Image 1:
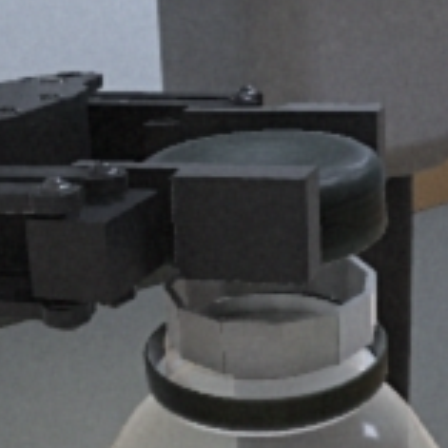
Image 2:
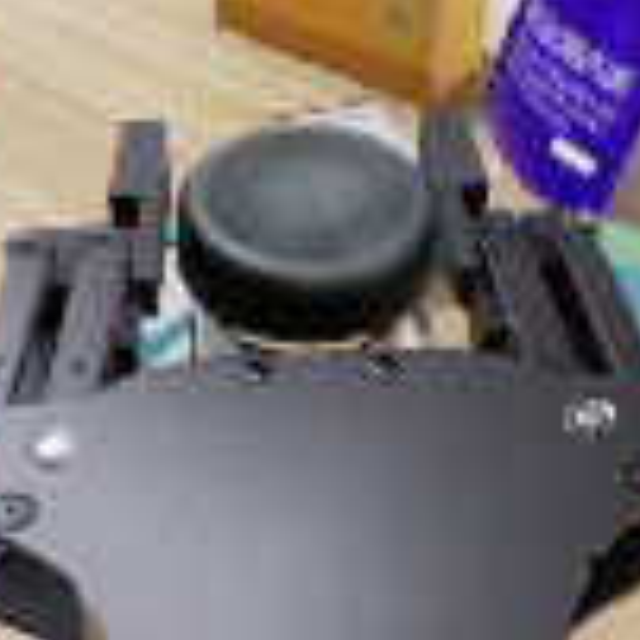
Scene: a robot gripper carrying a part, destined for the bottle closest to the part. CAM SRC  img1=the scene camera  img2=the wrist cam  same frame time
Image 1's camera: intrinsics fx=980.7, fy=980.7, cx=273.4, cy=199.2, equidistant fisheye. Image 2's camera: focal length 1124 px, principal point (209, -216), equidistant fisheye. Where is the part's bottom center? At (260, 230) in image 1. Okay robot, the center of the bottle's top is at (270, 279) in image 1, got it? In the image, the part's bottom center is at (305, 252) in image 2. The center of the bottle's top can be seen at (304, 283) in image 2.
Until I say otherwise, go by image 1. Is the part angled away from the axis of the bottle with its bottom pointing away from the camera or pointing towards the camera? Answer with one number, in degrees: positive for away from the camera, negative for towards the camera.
-1
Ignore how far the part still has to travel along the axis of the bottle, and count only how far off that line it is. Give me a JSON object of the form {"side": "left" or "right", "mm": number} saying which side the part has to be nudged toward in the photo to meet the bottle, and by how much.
{"side": "right", "mm": 1}
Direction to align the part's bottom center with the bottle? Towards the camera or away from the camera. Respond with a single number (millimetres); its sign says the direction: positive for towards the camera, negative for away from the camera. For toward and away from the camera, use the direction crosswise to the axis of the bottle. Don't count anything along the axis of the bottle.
1
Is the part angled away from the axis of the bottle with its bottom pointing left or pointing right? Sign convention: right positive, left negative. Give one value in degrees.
1
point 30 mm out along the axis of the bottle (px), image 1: (262, 103)
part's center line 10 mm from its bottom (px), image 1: (256, 171)
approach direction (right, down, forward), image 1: [0.04, 0.95, 0.30]
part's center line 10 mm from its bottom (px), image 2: (308, 206)
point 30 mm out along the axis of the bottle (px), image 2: (316, 140)
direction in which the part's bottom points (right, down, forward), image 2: [-0.01, 0.94, 0.34]
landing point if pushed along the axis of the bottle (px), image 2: (302, 289)
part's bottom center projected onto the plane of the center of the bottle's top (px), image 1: (262, 277)
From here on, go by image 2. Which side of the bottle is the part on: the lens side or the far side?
the lens side
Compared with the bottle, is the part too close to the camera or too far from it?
Too close
